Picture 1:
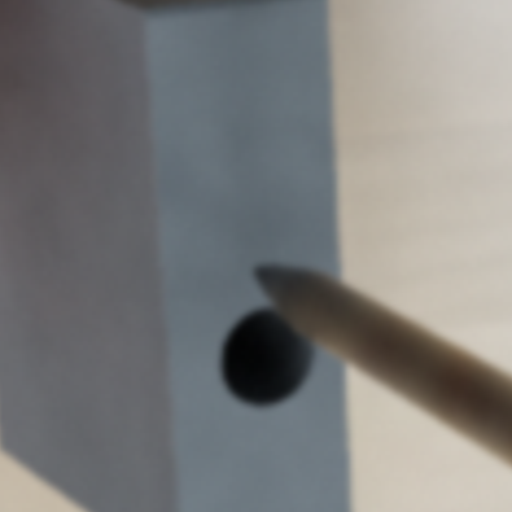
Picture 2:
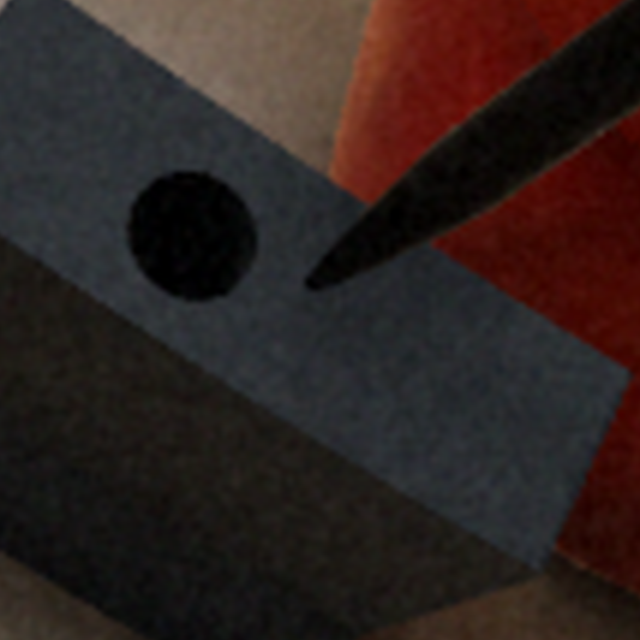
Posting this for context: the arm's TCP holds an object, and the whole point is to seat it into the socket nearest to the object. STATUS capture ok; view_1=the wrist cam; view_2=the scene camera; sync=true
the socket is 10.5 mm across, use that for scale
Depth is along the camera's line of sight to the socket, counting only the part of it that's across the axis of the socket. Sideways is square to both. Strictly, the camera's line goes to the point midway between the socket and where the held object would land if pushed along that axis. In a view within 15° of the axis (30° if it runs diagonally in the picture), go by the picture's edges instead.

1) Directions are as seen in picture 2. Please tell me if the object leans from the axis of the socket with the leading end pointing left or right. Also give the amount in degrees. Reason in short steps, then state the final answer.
Leading end at (314, 282)
30 mm back along its center line: (539, 121)
If it were straight, that would be at (447, 157)
The difference has a component of 94.6 px right
At about 14.6 px/mm, that's 94.6 / 14.6 = 6.5 mm
Its back end leans asin(6.5 / 30) = 13° that way, so its leading end points left
Answer: Left, 13 degrees
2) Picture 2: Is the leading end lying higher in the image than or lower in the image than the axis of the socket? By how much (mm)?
Lower, 2.3 mm
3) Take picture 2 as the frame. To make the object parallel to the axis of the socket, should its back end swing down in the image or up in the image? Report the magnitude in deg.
Down, 9 degrees
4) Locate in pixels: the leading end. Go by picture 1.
(261, 272)
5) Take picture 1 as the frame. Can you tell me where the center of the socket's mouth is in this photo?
(268, 356)
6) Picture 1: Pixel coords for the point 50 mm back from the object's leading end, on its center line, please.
(395, 350)
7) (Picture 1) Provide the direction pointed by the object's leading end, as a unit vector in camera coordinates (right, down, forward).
[-0.38, -0.21, 0.90]
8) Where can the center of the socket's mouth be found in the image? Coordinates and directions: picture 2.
(193, 235)
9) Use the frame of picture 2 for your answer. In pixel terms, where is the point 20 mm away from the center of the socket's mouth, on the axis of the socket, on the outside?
(258, 152)
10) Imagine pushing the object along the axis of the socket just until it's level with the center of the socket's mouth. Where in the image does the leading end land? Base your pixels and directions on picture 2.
(305, 290)
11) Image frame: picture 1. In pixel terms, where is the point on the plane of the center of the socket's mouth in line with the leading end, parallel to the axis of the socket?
(250, 267)
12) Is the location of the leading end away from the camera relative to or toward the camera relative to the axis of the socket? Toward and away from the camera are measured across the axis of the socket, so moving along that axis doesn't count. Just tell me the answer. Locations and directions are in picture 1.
Toward
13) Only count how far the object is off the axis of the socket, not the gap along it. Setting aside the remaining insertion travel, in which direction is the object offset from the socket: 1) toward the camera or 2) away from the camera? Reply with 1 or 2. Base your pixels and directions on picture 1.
1
